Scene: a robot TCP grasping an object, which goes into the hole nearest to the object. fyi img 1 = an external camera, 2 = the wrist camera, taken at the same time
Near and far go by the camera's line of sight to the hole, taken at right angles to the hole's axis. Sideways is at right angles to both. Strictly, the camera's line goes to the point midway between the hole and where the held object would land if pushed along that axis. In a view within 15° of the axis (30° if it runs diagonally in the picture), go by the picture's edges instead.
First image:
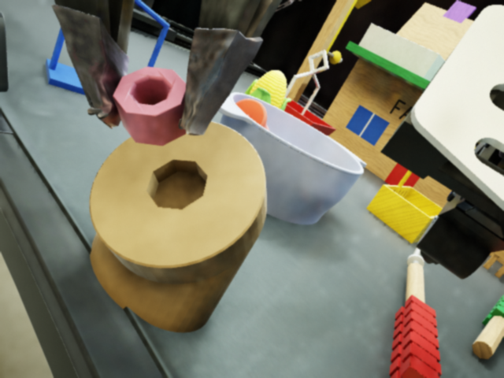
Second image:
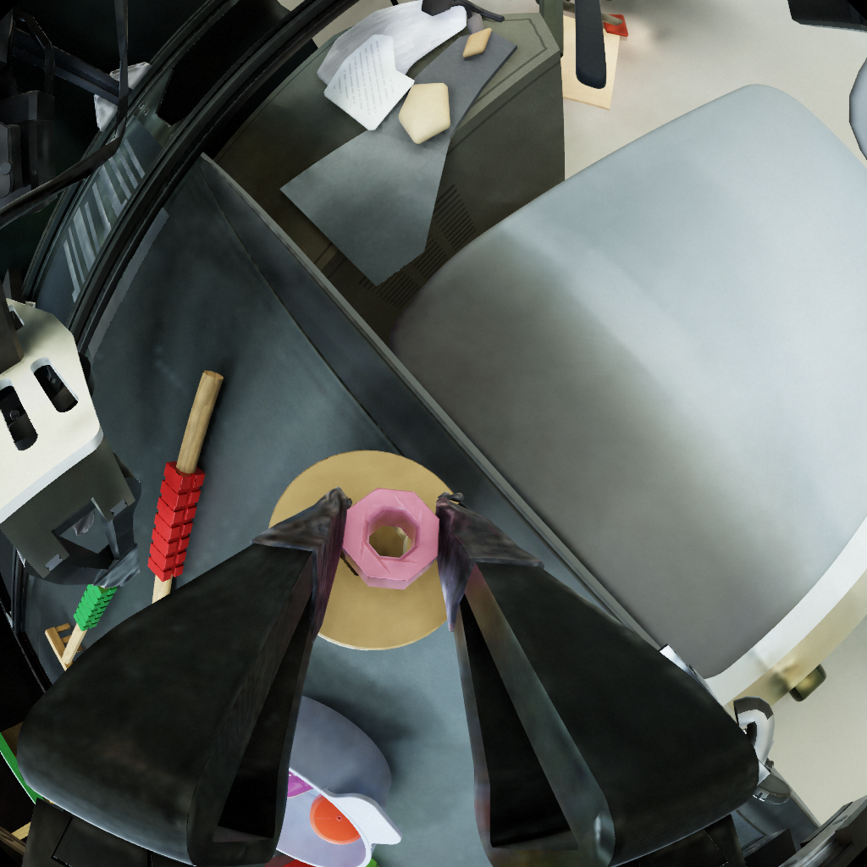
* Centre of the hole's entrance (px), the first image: x=177, y=183
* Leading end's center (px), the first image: x=158, y=121
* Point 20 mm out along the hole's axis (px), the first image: x=163, y=148
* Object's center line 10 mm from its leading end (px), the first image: x=152, y=97
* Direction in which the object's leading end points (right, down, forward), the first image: [-0.03, 0.55, 0.83]
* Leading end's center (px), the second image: x=389, y=547
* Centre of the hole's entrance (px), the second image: x=372, y=543
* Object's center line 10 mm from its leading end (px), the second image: x=391, y=536
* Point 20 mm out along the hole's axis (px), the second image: x=380, y=523
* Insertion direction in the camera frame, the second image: [-0.23, 0.50, 0.84]
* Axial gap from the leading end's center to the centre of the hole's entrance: 24 mm
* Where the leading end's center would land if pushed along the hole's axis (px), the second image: x=378, y=567
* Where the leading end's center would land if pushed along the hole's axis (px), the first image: x=175, y=166
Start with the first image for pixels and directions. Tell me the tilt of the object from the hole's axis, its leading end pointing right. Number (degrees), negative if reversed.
-5
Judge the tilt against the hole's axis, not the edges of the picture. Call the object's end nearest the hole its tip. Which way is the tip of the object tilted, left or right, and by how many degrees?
Left, 5 degrees
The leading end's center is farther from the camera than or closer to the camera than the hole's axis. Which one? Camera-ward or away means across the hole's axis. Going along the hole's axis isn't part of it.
Farther
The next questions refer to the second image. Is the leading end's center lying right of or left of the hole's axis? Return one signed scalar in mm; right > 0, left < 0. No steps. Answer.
+2
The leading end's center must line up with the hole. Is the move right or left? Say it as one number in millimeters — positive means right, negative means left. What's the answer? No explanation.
-2
